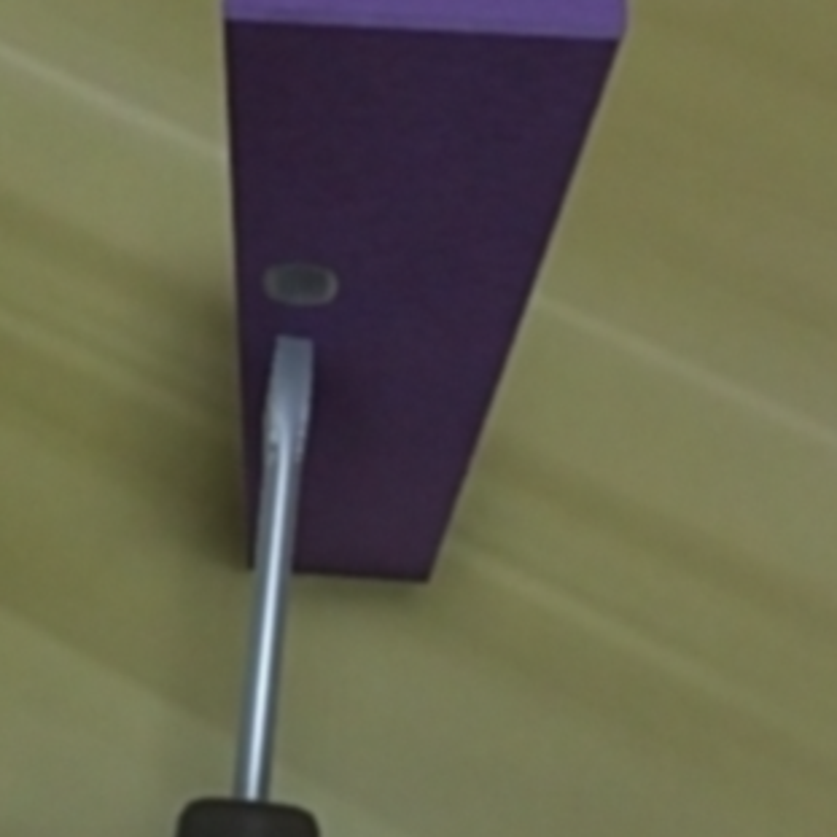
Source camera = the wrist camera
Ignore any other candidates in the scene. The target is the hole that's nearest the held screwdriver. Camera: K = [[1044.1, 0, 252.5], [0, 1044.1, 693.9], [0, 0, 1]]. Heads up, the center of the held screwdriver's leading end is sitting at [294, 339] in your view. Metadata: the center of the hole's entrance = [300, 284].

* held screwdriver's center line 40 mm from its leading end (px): [255, 743]
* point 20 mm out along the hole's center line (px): [282, 478]
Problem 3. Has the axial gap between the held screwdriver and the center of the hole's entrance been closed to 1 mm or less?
yes
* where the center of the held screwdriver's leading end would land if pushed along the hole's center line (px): [295, 334]
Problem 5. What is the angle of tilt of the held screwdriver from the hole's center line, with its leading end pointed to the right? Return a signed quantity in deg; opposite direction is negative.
0
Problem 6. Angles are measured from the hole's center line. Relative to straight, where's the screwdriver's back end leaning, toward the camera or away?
It's leaning away from the camera.
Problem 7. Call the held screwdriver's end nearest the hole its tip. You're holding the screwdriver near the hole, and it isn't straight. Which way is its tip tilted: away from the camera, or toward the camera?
toward
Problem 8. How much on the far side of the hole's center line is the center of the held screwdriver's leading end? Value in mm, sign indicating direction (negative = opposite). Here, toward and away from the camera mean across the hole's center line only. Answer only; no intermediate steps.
7.2
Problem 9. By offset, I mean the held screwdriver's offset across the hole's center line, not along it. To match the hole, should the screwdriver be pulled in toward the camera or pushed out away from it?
Pulled in
